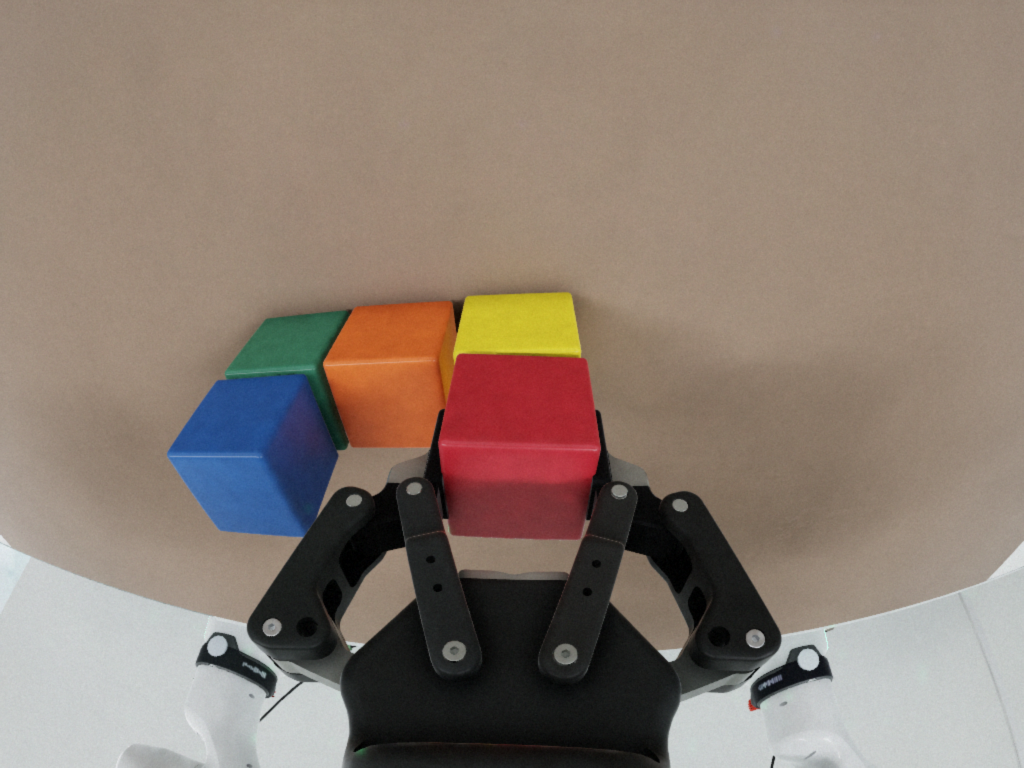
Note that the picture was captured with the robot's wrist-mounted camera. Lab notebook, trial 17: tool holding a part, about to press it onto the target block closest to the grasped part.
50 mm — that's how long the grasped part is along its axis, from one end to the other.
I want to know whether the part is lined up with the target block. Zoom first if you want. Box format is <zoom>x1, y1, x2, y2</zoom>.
<zoom>400, 290, 620, 510</zoom>
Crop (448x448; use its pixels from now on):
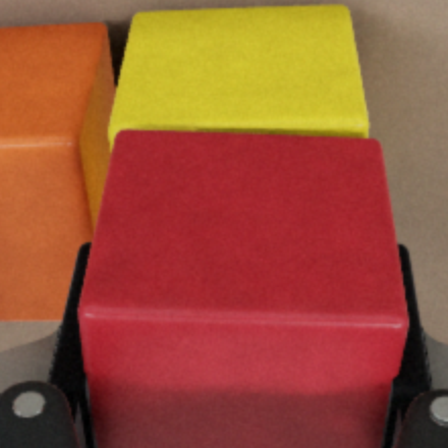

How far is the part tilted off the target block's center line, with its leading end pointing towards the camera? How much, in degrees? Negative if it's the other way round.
0

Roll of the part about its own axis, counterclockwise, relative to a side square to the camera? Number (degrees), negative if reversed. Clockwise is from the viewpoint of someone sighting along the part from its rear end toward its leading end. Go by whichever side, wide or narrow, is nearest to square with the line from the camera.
-1

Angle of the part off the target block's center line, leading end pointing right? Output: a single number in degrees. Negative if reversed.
+1

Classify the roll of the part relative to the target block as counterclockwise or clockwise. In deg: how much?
clockwise, 4°

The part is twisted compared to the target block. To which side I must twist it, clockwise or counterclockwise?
Counterclockwise

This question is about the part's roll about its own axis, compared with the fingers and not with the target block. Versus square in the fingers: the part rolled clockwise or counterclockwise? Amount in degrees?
clockwise, 2°
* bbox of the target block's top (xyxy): [106, 121, 369, 317]
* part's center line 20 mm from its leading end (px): [242, 301]
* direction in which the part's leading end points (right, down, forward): [0.03, -0.60, 0.80]
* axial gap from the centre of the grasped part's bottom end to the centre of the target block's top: 2 mm
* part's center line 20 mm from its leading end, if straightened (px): [243, 301]
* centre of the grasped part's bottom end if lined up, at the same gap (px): [243, 233]
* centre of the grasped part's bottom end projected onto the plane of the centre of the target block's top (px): [244, 226]
